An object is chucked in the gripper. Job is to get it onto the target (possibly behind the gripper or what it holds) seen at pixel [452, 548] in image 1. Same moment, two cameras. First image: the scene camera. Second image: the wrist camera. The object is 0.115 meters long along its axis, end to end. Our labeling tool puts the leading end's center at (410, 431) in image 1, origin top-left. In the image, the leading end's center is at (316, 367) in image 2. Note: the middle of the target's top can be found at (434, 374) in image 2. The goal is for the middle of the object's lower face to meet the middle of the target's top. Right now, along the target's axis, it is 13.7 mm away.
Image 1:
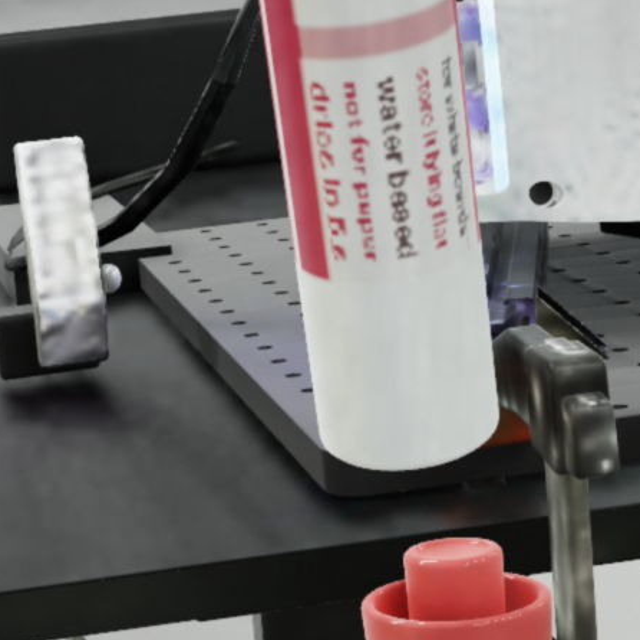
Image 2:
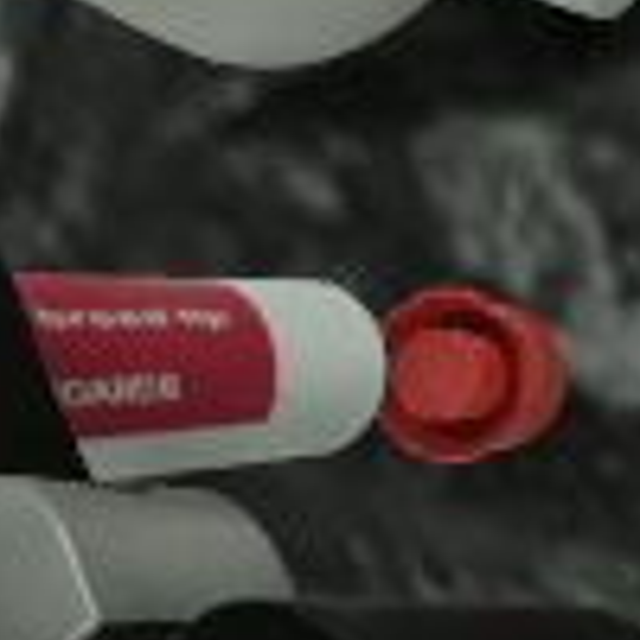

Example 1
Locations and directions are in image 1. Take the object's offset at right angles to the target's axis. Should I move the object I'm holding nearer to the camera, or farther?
I should move it farther.
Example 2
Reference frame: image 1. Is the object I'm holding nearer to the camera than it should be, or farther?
It's nearer than it should be.
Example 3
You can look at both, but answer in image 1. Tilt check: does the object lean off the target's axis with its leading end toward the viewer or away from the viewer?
away
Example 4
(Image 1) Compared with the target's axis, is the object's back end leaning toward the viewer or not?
yes
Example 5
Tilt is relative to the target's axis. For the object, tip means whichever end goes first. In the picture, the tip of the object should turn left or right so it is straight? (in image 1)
left
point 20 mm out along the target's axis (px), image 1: (437, 347)
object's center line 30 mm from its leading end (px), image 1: (373, 132)
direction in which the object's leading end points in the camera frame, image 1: [0.13, 0.91, 0.39]
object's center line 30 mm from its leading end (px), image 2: (120, 377)
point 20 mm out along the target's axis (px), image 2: (378, 373)
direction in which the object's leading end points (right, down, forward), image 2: [0.53, 0.12, 0.84]
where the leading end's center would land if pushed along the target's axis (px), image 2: (358, 368)
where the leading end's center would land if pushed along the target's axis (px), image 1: (420, 572)
